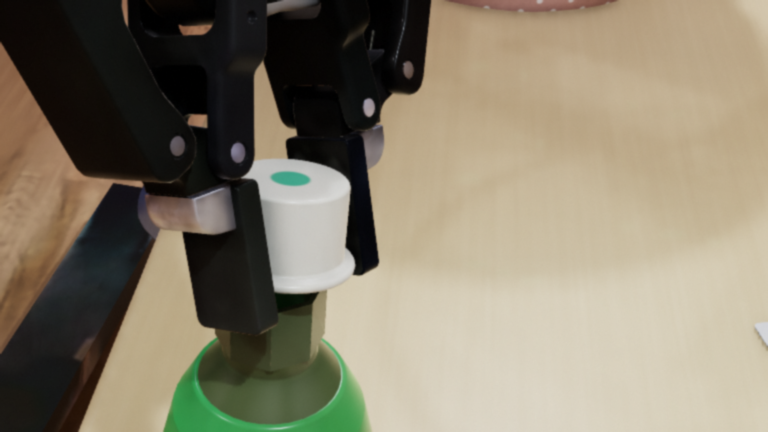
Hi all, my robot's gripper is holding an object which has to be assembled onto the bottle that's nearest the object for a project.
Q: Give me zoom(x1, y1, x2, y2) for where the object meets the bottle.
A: zoom(150, 150, 420, 420)
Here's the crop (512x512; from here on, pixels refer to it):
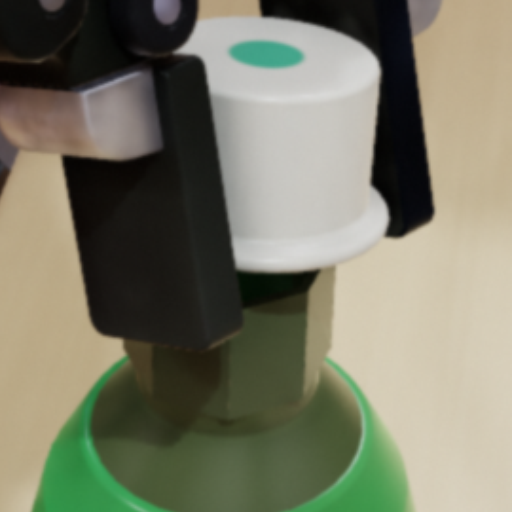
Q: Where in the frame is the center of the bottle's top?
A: (229, 242)
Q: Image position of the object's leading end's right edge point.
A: (388, 223)
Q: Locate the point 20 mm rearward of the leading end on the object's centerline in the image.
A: (265, 78)
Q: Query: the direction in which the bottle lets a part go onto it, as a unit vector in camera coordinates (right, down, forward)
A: [-0.07, 0.80, 0.59]
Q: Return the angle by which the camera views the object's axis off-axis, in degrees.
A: 65°
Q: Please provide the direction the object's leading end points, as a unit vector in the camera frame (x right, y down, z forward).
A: [-0.10, 0.92, 0.38]
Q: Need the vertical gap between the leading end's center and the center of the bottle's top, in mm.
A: 7 mm
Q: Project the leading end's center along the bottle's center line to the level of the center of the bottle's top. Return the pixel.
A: (253, 253)
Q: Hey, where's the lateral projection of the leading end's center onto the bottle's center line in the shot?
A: (230, 204)
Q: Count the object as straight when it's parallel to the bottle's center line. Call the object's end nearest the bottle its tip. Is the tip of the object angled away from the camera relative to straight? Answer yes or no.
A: no
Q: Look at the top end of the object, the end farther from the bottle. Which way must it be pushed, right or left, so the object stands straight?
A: Left
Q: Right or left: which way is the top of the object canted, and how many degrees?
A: Right, 3 degrees
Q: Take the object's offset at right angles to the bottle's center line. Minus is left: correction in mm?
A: -3 mm
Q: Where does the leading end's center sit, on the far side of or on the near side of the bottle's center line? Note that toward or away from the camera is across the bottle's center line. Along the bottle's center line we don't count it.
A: near side
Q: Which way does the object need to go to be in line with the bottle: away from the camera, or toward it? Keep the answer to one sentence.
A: It needs to go away from the camera.
